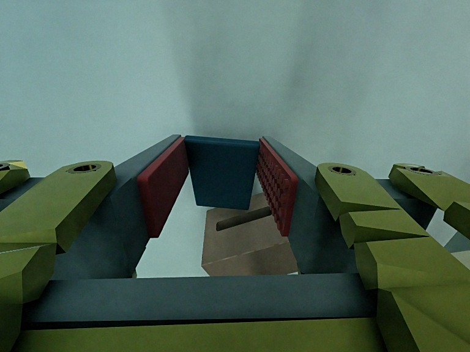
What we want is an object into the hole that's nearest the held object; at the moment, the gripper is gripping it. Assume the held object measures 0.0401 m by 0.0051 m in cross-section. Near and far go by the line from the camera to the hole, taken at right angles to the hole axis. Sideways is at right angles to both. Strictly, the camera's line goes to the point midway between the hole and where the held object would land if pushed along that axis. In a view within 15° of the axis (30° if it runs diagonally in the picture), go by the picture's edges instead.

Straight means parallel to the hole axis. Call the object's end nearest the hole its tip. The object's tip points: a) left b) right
a
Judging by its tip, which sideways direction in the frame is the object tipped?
Left
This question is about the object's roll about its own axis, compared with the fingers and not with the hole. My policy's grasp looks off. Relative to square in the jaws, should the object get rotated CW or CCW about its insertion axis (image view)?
CCW
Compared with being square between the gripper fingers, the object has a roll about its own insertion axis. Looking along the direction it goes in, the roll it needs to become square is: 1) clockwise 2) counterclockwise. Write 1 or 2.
2
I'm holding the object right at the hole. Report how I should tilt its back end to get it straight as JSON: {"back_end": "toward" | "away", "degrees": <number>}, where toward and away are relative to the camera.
{"back_end": "away", "degrees": 22}
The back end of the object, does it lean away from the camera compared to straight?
No
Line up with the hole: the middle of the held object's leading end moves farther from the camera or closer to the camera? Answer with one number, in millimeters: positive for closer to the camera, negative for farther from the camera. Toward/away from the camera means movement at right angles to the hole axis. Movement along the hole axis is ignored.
9.5
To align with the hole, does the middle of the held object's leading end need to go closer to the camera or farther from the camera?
closer
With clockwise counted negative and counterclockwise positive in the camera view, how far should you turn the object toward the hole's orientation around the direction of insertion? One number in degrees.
+10°
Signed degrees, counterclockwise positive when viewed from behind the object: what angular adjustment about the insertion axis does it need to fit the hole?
+10
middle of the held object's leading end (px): x=222, y=205
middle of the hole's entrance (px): x=243, y=218
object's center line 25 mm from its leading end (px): x=222, y=185
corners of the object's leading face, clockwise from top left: x=197, y=200, x=248, y=205, x=248, y=211, x=195, y=206
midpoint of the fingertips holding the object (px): x=222, y=156
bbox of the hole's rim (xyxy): [215, 205, 272, 231]
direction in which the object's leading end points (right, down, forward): [-0.04, 0.67, 0.74]
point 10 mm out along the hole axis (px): x=238, y=209
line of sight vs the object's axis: 33°
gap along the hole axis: 12.8 mm
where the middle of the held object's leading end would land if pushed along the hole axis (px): x=228, y=216
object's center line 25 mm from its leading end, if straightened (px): x=208, y=181
